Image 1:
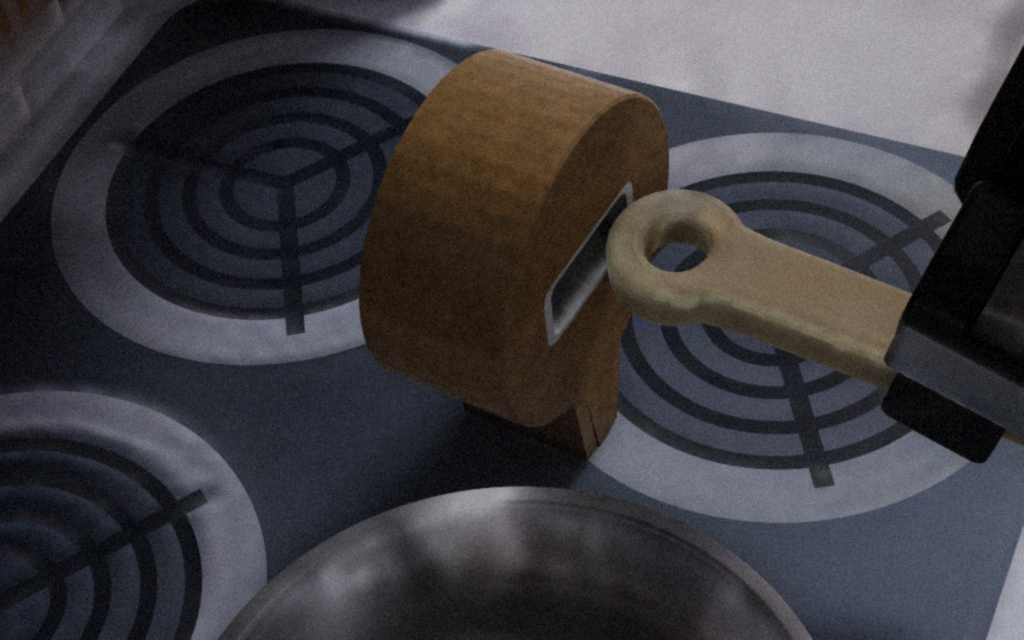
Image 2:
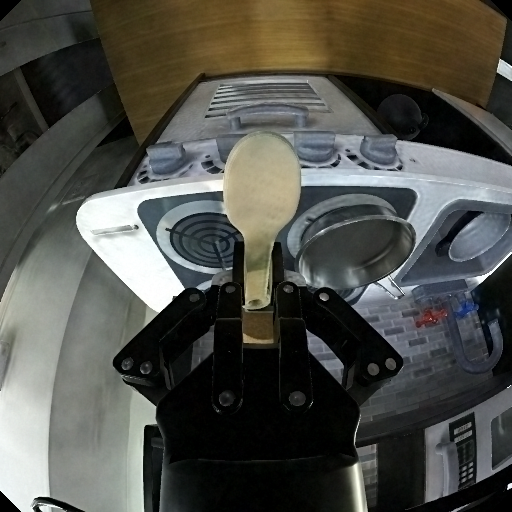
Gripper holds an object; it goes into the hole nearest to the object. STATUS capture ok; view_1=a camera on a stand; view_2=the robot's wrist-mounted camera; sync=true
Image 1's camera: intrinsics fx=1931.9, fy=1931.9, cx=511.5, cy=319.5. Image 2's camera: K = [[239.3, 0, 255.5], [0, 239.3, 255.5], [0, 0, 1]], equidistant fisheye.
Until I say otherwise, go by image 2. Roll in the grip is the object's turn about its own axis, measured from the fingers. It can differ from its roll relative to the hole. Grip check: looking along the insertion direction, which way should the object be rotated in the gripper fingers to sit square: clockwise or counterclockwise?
Clockwise
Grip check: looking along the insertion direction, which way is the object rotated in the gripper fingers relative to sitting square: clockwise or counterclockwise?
Counterclockwise
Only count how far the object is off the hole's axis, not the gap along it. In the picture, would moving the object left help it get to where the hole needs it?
No
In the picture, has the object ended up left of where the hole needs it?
Yes
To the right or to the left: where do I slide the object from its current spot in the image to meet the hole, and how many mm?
To the right, 8.6 mm
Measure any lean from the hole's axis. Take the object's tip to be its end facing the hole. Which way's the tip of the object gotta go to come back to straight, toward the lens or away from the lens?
Away
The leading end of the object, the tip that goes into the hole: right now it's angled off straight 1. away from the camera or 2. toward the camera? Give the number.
2
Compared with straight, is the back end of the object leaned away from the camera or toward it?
Away from the camera
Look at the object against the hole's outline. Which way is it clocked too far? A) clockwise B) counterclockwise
B
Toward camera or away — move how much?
1.9 mm away from the camera.
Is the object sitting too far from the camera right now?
No
